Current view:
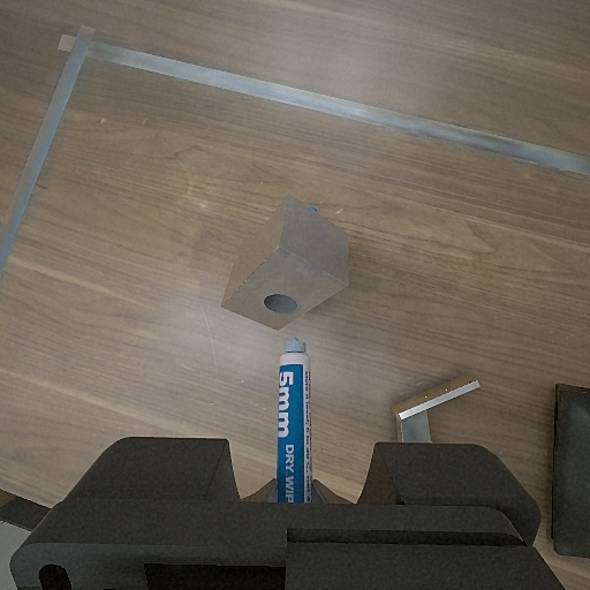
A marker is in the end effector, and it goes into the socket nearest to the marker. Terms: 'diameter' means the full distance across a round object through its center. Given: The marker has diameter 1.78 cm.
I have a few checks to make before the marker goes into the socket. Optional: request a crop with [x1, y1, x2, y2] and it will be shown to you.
[200, 270, 430, 500]
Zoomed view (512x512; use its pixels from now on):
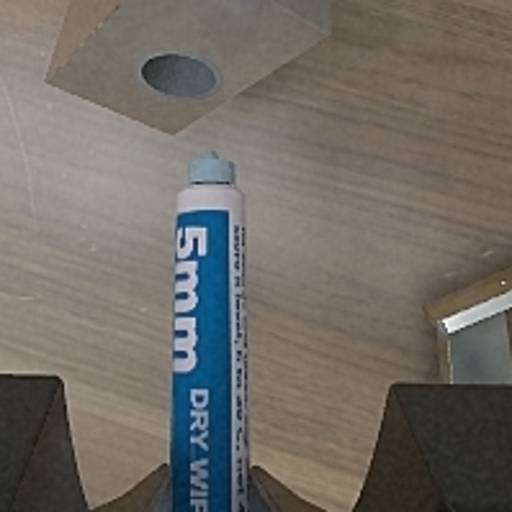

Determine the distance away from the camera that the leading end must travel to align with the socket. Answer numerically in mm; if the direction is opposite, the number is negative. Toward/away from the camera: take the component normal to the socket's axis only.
-0.1

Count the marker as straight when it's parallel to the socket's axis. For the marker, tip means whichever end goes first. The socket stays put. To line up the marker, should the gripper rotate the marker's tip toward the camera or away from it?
Rotate the tip 10° away from the camera.

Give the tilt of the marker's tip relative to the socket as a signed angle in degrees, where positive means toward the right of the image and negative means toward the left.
-7°

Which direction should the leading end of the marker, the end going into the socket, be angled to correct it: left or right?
right

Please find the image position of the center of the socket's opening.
[178, 76]

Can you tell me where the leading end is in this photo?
[211, 150]

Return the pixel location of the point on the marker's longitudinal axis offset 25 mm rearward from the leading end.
[210, 246]

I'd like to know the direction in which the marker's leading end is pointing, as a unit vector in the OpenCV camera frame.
[0.00, -0.90, 0.43]

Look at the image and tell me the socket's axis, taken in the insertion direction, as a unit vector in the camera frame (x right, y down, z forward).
[0.10, -0.81, 0.58]

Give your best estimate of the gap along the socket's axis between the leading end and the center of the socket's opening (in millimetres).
22.0 mm

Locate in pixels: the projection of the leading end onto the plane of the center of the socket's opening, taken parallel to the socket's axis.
[219, 82]
